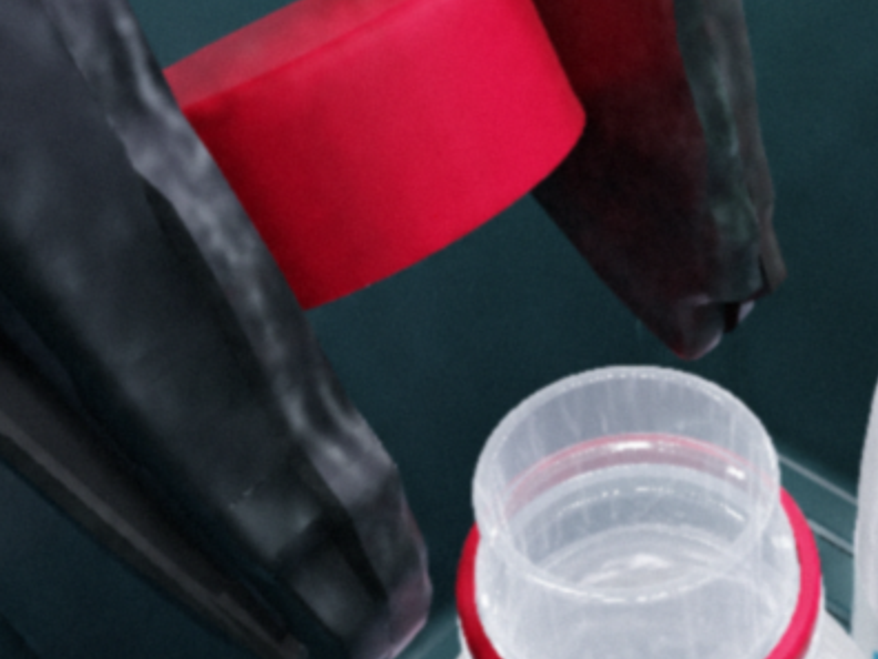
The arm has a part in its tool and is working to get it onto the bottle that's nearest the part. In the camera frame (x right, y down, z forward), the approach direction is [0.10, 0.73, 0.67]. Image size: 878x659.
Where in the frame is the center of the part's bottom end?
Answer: (375, 207)

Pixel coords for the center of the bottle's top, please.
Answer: (624, 473)

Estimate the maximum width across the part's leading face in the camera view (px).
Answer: 464 px

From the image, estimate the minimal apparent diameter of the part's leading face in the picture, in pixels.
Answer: 119 px

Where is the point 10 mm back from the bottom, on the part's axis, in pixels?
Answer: (308, 76)

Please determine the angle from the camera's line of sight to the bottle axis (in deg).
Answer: 40.0°

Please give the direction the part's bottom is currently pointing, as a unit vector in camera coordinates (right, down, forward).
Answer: [0.39, 0.84, 0.37]

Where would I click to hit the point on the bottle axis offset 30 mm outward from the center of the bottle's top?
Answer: (590, 175)

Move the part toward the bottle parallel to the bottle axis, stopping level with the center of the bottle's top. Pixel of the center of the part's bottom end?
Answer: (439, 459)

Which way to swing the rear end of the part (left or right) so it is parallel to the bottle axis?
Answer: Right

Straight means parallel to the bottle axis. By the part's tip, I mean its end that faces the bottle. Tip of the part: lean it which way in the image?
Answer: Left

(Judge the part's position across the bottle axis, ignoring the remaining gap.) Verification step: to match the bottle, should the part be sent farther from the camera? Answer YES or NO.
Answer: NO

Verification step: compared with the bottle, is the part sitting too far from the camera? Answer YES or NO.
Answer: YES

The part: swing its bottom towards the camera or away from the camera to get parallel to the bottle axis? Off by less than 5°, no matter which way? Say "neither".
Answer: Away

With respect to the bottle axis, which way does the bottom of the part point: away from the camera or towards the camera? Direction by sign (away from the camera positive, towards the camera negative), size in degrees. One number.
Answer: -20.8
